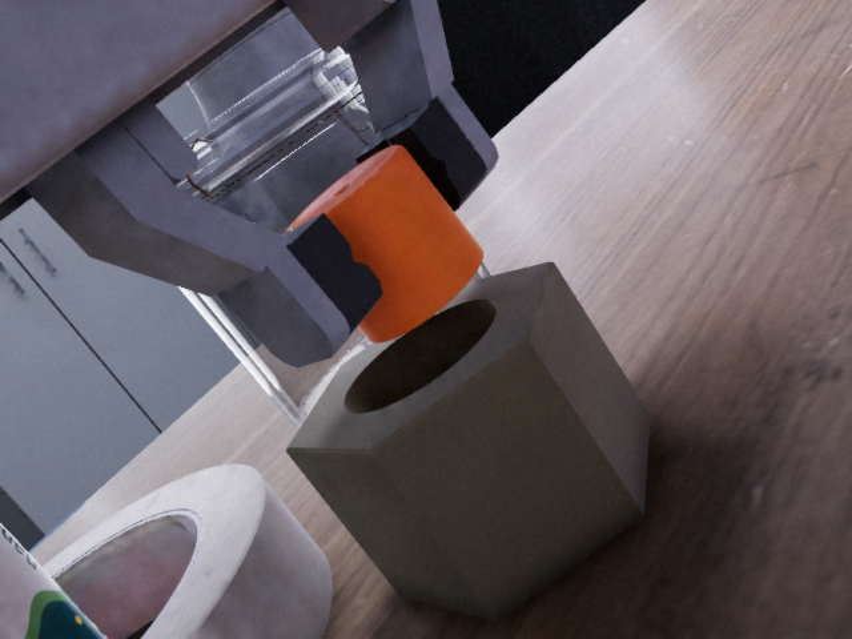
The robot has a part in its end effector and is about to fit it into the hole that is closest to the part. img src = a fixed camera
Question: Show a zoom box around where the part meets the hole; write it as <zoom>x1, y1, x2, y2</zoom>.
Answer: <zoom>240, 60, 680, 500</zoom>
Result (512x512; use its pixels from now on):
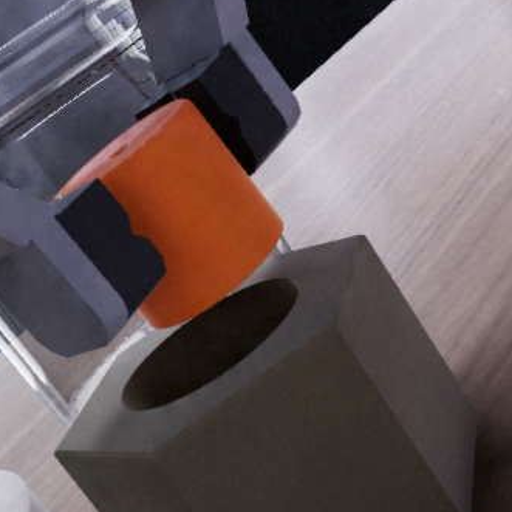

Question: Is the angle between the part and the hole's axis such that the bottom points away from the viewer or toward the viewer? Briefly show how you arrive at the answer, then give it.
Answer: If it were straight, the part would be seen about 76° from end-on
It's seen about 74° from end-on
Its tail end leans 76 - 74 = 2° toward the viewer, so its bottom points away from the viewer
Answer: away

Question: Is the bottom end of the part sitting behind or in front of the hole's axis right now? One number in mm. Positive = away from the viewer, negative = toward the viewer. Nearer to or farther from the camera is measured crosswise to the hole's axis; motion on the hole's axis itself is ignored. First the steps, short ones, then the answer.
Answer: Bottom at (215, 272), hole at (208, 341)
Gap along the axis ≈ 6.8 mm
Pushed straight in, it lands at (238, 306)
Its miss has a component of 12.0 px away from the viewer
Scale that way ≈ 1.86 px/mm
Offset = 12.0 / 1.86 = 6.5 mm
Answer: 6.5

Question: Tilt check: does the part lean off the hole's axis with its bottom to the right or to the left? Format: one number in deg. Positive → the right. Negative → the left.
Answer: 4

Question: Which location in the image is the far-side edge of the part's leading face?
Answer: (201, 255)

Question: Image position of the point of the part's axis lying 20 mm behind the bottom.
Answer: (135, 172)

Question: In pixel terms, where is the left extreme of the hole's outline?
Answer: (121, 402)

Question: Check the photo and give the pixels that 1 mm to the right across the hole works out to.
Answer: 6.5

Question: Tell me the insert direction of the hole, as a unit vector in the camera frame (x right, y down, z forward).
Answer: [0.55, 0.79, 0.27]

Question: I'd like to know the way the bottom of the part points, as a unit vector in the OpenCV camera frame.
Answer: [0.60, 0.74, 0.30]

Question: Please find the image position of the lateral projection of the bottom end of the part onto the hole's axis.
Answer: (183, 306)
